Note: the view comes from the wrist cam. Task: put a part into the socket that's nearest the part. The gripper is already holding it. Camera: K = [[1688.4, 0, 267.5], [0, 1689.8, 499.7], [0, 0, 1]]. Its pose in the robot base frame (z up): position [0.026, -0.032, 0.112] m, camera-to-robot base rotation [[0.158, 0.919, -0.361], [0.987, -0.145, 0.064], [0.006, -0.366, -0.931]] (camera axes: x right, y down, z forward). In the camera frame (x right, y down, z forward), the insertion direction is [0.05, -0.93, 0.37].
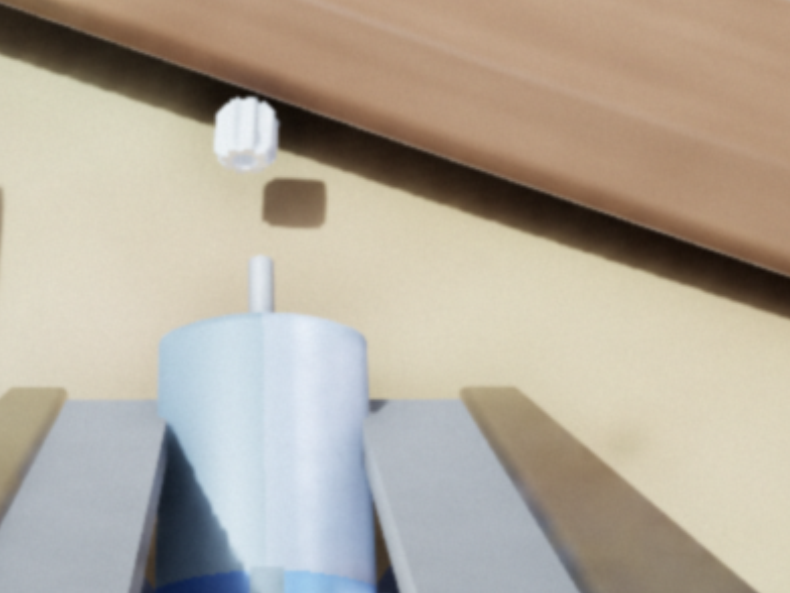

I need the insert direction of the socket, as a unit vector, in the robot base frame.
[-0.98, 0.21, 0.00]
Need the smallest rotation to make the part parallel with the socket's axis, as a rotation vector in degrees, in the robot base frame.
[0, 2, -4]
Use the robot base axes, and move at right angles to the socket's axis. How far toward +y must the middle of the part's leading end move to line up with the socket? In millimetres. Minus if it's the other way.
-2.0
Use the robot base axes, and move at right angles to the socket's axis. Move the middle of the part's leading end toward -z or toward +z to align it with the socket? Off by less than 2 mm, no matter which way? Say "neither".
-z
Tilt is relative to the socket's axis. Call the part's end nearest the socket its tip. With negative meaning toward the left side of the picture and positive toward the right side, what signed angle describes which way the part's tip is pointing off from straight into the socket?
-4°
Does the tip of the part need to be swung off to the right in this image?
Yes.
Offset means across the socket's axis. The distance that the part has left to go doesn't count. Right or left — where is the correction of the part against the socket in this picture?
Left
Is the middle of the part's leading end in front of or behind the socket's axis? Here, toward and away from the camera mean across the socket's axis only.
in front
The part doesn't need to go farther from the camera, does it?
Yes, it does.
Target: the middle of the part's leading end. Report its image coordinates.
(260, 259)
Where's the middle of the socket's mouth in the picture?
(244, 161)
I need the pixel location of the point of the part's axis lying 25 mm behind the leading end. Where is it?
(265, 567)
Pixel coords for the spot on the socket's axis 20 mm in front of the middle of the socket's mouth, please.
(230, 377)
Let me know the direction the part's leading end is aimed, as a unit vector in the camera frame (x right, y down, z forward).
[-0.01, -0.92, 0.40]
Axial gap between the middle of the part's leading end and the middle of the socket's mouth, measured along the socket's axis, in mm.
14.2 mm
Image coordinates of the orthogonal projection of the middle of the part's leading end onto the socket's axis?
(234, 312)
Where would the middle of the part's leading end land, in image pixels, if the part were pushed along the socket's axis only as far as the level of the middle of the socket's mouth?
(270, 102)
